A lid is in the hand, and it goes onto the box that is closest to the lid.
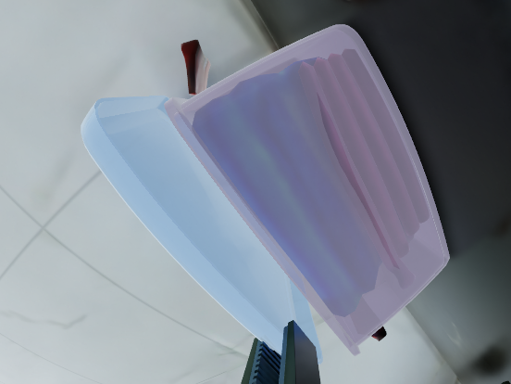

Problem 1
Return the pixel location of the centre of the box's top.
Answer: (268, 225)
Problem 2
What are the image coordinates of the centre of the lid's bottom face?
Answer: (233, 216)
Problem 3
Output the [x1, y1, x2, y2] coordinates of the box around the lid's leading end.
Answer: [78, 95, 327, 374]
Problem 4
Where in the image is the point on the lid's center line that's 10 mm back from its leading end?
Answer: (221, 225)
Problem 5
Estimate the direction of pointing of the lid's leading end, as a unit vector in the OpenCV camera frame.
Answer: [0.82, -0.56, -0.15]
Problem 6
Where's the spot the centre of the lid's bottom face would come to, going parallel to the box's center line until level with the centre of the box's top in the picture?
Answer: (253, 203)
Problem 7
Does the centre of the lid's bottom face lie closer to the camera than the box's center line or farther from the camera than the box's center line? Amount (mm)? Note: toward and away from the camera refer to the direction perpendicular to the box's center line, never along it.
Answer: Hard to tell from this view: somewhere between 20 mm closer and 4 mm farther. I'd look again from closer, or from another side.
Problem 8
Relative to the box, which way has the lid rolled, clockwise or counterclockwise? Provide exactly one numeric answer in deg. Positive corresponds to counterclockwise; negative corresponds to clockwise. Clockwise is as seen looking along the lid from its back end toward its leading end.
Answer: 2
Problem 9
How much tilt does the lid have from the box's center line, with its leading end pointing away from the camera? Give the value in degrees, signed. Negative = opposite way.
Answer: -6
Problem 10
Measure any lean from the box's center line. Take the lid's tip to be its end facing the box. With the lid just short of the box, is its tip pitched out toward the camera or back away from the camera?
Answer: Out toward the camera
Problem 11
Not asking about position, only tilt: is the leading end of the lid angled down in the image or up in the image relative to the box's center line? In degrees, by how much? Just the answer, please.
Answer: 0°
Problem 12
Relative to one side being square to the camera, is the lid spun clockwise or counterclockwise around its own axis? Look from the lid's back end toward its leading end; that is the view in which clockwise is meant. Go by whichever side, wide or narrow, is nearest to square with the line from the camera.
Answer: clockwise
